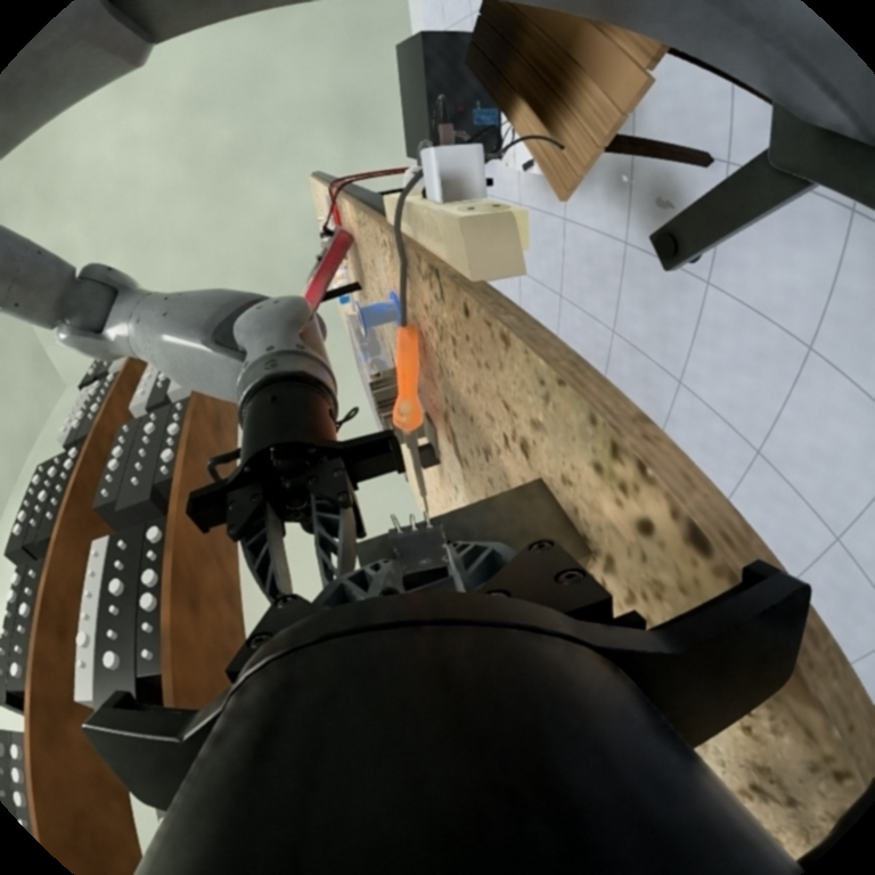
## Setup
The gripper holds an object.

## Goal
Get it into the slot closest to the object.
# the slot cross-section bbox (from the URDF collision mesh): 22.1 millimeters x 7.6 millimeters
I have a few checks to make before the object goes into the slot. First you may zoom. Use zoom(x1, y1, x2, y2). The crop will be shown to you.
zoom(370, 490, 490, 610)
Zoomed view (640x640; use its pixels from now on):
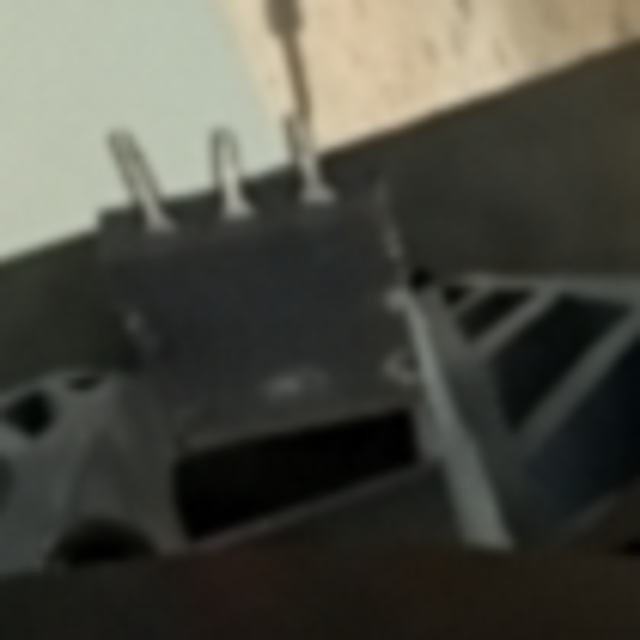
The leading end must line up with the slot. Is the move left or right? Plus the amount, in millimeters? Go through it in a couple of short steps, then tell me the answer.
Leading end at (306, 400), slot at (299, 462)
Gap along the axis ≈ 9.2 mm
Pushed straight in, it lands at (319, 451)
Its miss has a component of 22.3 px right
Scale that way ≈ 12.44 px/mm
Offset = 22.3 / 12.44 = 1.8 mm
So: Left, 1.8 mm
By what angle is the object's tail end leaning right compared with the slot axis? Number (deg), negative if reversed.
-3
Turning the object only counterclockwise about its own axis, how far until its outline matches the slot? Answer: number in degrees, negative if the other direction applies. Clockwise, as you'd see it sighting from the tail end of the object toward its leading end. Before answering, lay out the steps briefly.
Across its leading end, its midline runs from (183, 423) to (431, 376)
Matched to the slot, that would run from (188, 445) to (424, 355)
So it's rolled about 12° clockwise
So: 12
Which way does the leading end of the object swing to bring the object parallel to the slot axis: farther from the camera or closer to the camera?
Farther
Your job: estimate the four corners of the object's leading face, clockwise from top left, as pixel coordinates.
(181, 397), (426, 349), (436, 403), (185, 450)
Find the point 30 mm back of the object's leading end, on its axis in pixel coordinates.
(222, 169)
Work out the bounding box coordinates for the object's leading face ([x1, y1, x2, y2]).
[181, 349, 436, 450]
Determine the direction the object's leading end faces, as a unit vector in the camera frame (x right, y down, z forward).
[0.17, 0.75, 0.64]
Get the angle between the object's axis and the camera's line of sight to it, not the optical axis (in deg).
33 deg
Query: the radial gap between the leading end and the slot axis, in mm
1.9 mm
